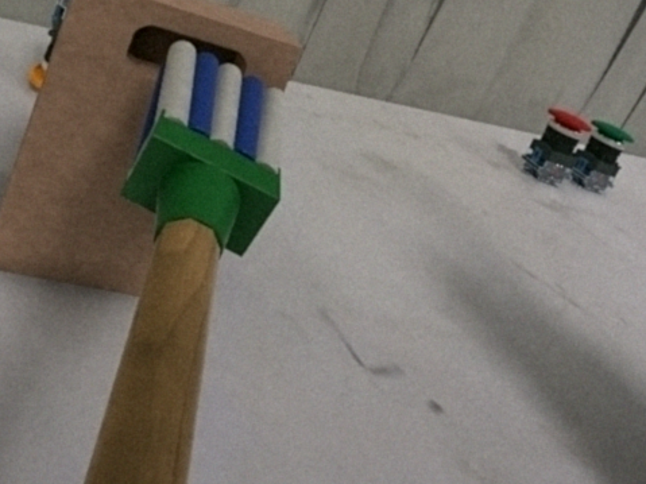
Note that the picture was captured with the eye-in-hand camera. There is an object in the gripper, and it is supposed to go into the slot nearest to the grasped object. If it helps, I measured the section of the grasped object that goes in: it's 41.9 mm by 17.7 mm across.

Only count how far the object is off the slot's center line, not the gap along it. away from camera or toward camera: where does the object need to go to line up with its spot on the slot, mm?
toward camera, 3.2 mm
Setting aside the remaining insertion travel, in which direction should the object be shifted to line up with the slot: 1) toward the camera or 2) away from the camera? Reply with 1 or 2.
1
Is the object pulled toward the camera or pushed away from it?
pushed
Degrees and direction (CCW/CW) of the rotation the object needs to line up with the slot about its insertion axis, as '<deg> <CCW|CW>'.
6 CCW
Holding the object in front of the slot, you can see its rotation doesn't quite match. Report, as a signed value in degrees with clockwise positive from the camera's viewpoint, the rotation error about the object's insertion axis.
+6 degrees
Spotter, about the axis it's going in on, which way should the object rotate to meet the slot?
Counterclockwise
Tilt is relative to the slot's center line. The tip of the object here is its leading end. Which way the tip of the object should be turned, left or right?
It should be turned to the left.
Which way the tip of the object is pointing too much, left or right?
It points too much to the right.
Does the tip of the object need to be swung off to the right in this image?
No.
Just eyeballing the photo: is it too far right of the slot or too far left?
It's too far right.
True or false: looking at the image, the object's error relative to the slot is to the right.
True
